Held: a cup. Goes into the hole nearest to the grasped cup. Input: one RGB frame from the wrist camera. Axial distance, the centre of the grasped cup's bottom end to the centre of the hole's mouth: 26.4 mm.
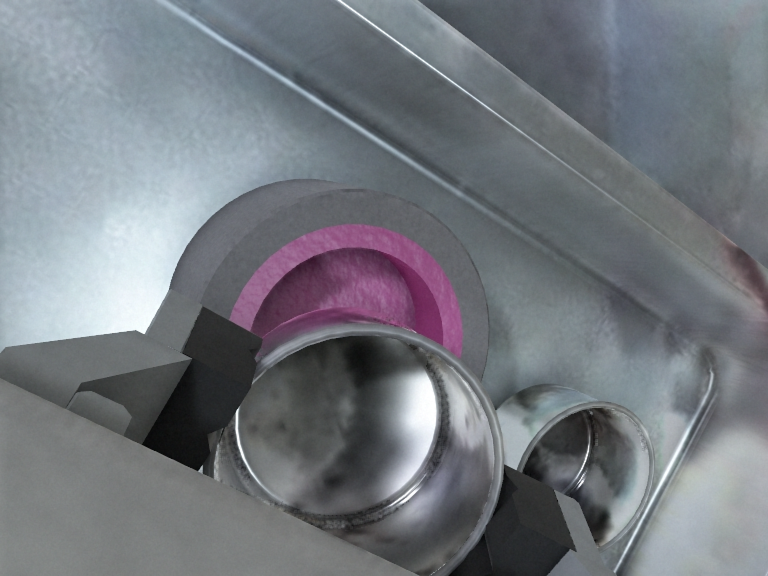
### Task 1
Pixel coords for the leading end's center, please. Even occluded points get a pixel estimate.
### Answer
[339, 418]

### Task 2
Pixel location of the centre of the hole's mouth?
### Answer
[349, 350]

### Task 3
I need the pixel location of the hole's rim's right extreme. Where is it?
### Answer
[443, 340]

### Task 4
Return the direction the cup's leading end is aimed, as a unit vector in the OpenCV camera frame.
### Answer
[-0.17, -0.17, 0.97]

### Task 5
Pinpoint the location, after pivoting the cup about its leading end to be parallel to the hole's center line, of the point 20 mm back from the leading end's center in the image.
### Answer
[383, 463]

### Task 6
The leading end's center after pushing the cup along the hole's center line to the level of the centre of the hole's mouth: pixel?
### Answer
[297, 374]

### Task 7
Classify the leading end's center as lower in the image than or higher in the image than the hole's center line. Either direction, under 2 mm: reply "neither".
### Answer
Lower

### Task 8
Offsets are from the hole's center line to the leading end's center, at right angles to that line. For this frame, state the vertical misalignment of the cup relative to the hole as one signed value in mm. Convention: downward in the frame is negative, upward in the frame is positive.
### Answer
-3.8 mm

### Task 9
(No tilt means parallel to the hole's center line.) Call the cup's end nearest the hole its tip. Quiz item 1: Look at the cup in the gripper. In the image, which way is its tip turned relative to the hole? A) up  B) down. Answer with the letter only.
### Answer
B

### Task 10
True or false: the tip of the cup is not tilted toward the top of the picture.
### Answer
True

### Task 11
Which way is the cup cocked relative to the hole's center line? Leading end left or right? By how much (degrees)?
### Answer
Right, 12 degrees

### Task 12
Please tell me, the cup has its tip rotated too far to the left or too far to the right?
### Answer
Too far to the right.
